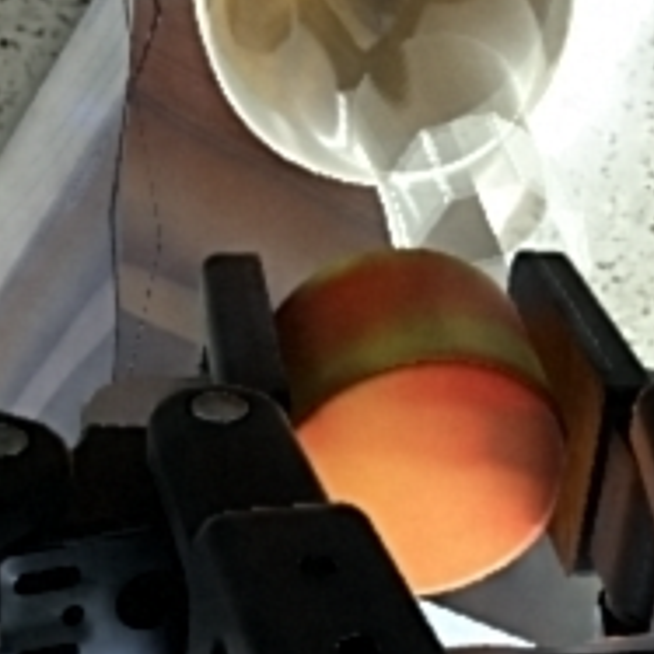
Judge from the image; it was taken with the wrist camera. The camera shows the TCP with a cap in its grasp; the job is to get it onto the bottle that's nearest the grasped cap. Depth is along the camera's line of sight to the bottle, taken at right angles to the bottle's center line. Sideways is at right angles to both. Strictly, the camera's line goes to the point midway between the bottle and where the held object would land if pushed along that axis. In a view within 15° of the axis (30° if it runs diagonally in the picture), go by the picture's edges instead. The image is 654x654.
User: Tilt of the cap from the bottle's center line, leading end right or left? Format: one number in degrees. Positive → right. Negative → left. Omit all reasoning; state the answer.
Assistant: 0

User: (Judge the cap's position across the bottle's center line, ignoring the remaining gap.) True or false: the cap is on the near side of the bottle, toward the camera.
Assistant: True

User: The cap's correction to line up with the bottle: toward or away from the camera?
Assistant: Away

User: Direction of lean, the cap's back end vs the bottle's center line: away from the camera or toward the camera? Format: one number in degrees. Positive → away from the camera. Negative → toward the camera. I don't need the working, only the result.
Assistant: 1
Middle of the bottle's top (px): x=498, y=263
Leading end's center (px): x=389, y=360
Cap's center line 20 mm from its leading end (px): x=417, y=471
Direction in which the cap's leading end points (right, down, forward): [0.02, -0.38, 0.92]
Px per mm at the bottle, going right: 7.8
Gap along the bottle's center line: 23.0 mm
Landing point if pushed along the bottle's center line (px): x=365, y=259
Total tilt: 1 degree
